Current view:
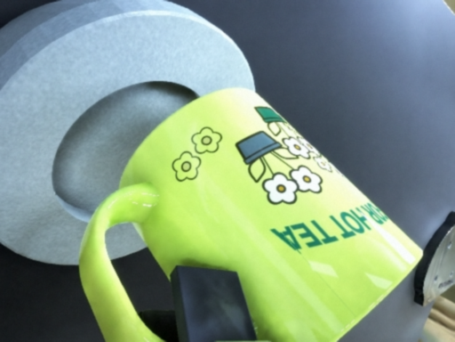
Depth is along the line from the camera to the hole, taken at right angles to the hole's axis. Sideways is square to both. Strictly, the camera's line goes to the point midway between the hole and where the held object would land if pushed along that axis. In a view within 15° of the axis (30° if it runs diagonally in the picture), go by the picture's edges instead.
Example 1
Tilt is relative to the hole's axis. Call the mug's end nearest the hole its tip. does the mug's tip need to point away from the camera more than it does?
yes
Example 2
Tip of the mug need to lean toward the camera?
No
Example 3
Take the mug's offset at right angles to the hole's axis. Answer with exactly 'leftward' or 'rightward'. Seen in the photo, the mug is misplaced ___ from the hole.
rightward
